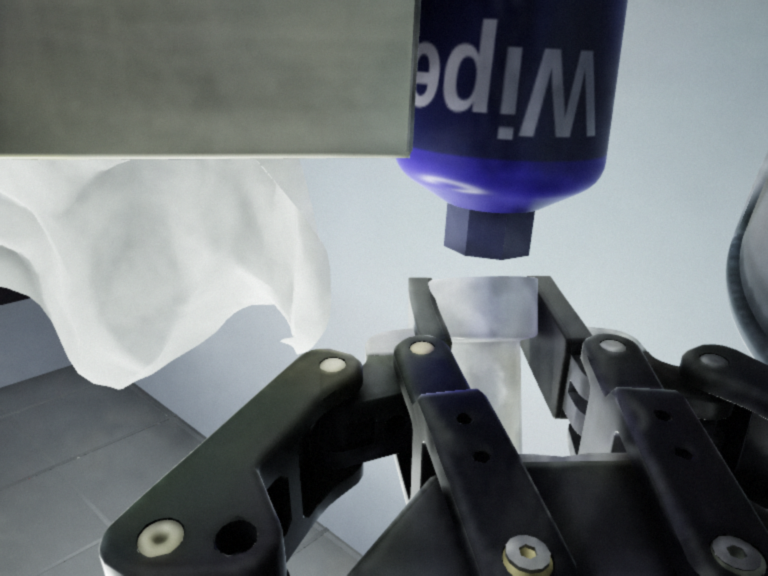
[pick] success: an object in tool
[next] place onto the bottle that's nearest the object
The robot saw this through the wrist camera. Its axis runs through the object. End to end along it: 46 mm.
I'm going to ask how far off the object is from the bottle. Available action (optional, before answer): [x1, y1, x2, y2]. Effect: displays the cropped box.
[320, 180, 590, 450]
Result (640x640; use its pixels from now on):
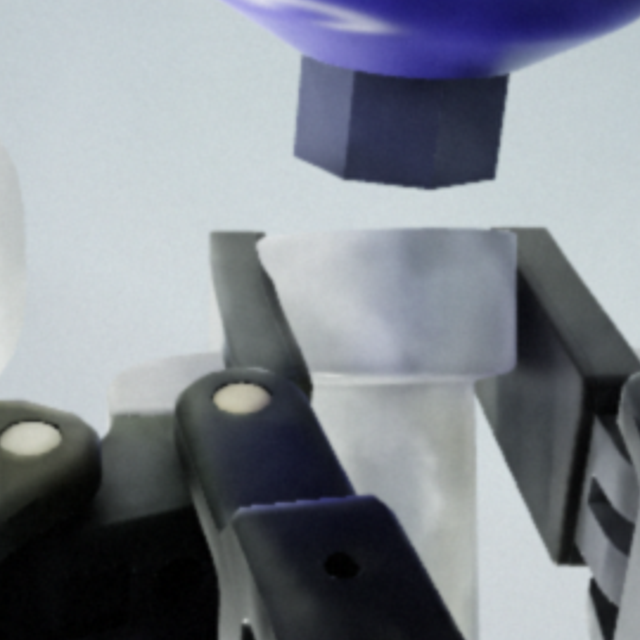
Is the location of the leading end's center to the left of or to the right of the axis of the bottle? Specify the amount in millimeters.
0.3 mm left
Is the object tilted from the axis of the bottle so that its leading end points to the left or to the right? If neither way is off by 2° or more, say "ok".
Left
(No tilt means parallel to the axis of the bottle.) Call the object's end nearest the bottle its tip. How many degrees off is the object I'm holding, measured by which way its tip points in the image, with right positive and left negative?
-8°
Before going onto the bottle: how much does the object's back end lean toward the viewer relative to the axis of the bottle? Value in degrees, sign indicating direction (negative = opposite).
23
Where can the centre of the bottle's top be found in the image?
x=396, y=156
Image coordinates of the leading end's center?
x=385, y=237
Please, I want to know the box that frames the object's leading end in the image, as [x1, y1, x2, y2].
[256, 227, 516, 245]
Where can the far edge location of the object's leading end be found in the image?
x=391, y=244
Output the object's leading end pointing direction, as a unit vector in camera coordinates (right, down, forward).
[-0.02, -1.00, 0.05]
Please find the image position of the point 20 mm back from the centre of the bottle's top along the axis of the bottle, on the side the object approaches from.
x=378, y=322
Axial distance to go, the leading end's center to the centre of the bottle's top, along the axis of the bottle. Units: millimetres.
9.4 mm
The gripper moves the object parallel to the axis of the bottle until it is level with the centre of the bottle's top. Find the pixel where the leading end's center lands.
x=393, y=157
